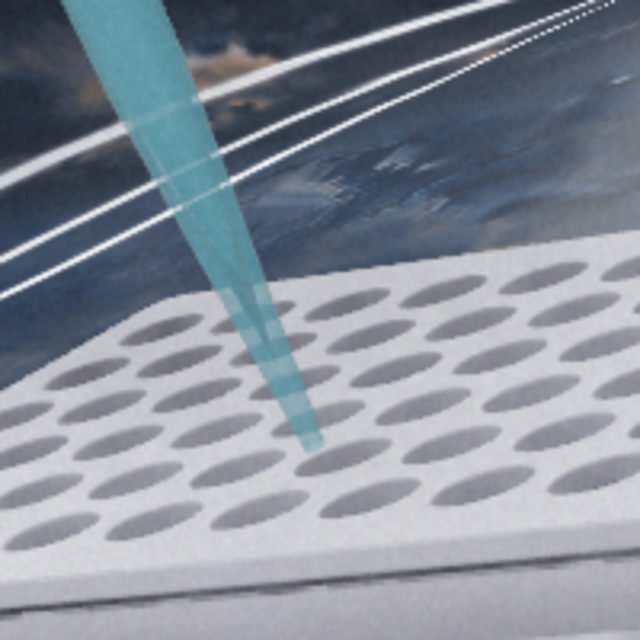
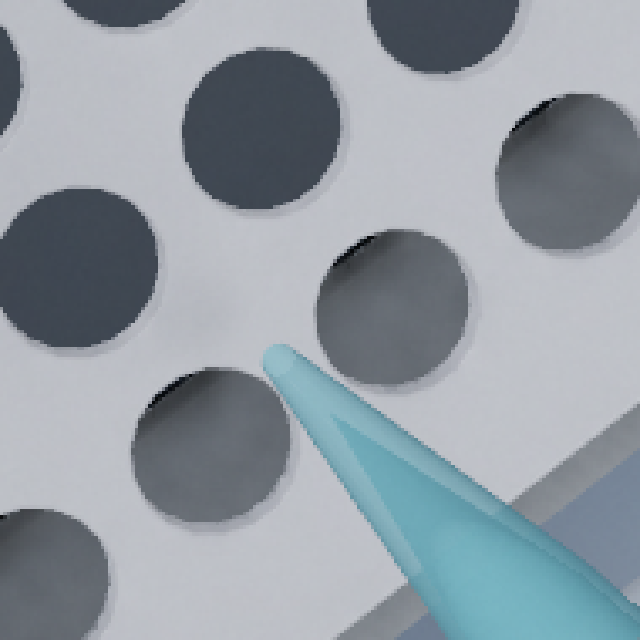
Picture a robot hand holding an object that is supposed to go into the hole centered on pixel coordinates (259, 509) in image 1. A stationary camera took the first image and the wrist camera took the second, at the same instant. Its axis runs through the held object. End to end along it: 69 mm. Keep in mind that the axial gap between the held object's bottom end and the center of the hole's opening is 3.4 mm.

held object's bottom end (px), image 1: (315, 447)
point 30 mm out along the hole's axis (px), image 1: (134, 125)
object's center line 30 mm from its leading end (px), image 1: (154, 91)
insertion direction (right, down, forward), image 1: [0.30, 0.93, 0.20]
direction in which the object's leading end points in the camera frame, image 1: [0.39, 0.85, 0.35]
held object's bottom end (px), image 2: (277, 359)
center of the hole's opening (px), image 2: (216, 451)
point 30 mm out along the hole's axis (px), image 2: (358, 625)
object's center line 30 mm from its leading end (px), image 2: (529, 613)
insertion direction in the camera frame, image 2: [-0.28, -0.16, 0.95]
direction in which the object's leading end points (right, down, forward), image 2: [-0.40, -0.28, 0.87]
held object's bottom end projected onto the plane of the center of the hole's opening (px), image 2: (263, 344)
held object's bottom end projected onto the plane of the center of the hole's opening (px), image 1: (328, 490)

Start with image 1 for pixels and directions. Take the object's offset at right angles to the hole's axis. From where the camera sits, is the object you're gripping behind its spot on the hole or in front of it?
In front

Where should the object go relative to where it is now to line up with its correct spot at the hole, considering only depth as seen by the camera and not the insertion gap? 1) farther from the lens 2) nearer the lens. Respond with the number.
1

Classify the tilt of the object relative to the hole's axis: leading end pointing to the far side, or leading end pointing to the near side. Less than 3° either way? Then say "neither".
far side

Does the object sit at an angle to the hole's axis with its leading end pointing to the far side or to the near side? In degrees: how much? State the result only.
far side, 9°

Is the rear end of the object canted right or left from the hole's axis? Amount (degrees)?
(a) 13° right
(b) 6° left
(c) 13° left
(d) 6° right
b

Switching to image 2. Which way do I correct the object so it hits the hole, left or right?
left

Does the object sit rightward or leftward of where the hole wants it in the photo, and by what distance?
Rightward, 2.3 mm
